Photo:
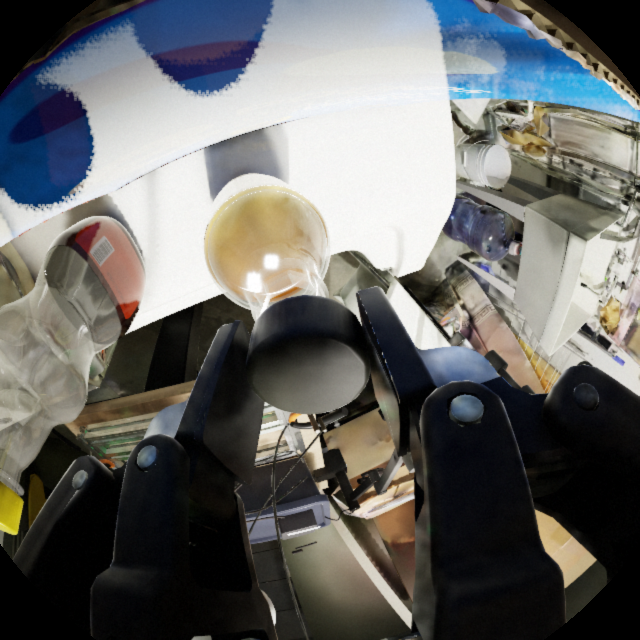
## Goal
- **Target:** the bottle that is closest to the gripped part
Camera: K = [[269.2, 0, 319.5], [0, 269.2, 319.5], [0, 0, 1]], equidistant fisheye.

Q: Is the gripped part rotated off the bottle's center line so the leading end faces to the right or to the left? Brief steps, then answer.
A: Leading end at [307, 343]
10 mm back along its center line: [308, 370]
If it were straight, that would be at [319, 369]
The difference has a component of 10.6 px to the left
At about 4.22 px/mm, that's 10.6 / 4.22 = 2.5 mm
Its back end leans asin(2.5 / 10) = 14° that way, so its leading end points to the right
So: Right
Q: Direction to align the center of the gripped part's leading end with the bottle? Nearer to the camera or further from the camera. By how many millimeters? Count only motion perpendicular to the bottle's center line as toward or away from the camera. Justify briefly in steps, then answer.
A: Leading end at [307, 343], bottle at [295, 316]
Gap along the axis ≈ 17.1 mm
Pushed straight on, it lands at [293, 309]
Its miss has a component of 7.5 px nearer to the camera
Scale that way ≈ 2.57 px/mm
Offset = 7.5 / 2.57 = 2.9 mm
So: Further, 2.9 mm
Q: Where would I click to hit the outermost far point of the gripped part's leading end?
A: [322, 379]
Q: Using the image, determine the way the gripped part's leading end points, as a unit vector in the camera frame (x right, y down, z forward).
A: [-0.04, -0.58, 0.81]
